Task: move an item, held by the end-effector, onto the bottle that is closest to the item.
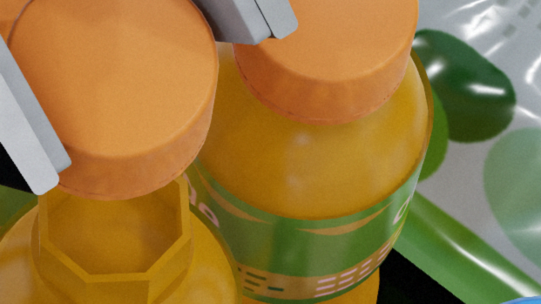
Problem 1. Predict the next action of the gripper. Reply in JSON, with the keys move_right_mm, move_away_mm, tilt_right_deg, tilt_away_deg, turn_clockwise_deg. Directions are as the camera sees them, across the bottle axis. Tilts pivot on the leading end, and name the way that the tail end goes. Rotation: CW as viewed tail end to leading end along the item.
{"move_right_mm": 2.0, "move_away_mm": -2.4, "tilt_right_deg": -1, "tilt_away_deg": 3, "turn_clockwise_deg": 0}

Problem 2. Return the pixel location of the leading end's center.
[107, 104]

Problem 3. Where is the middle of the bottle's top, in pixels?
[114, 212]

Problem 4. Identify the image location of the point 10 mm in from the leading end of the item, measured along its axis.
[110, 79]

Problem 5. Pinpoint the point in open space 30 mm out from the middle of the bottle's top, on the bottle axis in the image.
[119, 135]

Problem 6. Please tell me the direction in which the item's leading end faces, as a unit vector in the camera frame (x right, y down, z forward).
[-0.16, 0.41, 0.90]

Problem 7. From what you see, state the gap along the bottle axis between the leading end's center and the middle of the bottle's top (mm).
35.9 mm
